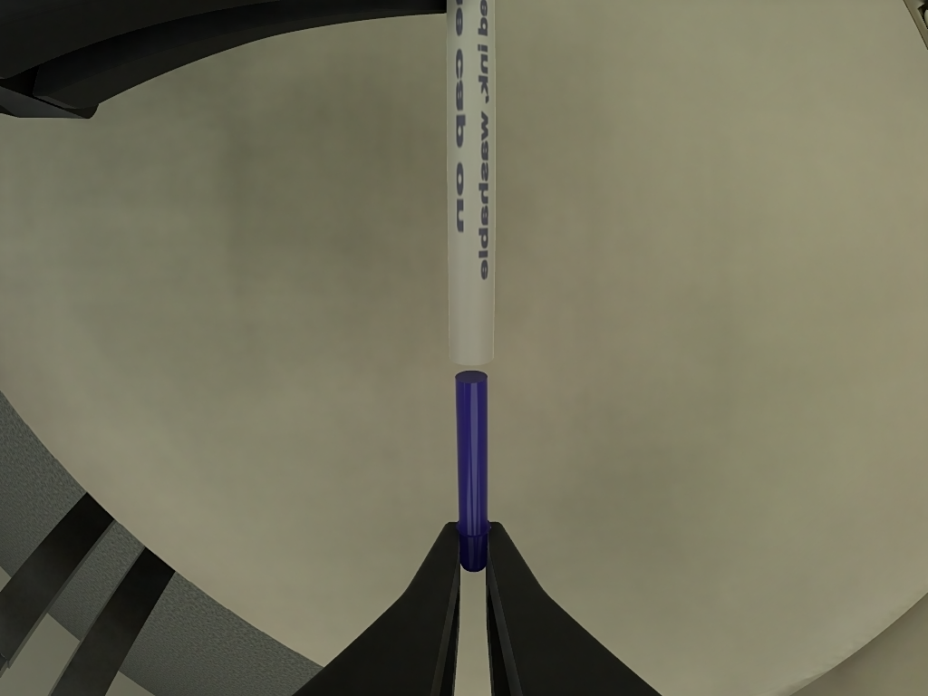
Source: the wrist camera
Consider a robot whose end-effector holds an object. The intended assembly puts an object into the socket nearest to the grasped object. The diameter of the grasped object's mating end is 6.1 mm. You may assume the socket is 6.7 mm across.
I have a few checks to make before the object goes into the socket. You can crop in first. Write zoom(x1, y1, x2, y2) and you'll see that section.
zoom(390, 310, 620, 540)
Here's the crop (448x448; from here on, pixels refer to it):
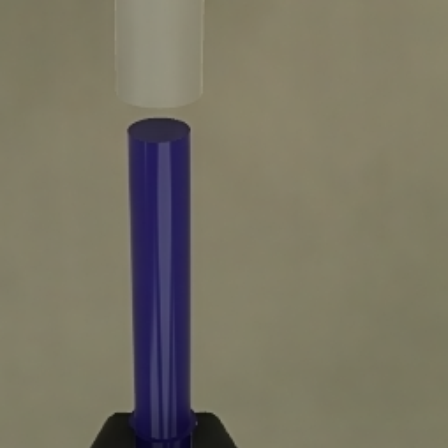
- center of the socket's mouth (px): [159, 91]
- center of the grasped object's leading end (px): [158, 129]
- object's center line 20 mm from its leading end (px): [161, 304]
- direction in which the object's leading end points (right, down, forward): [-0.02, -0.94, -0.34]
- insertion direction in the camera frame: [-0.01, -0.94, -0.34]
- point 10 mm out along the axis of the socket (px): [158, 185]
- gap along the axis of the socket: 0.0031 m
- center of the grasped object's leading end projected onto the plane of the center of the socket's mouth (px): [158, 99]
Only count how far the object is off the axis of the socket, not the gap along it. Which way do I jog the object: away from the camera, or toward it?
away
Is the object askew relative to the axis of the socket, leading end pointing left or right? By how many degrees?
1° left
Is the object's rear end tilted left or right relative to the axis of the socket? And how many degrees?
1° right
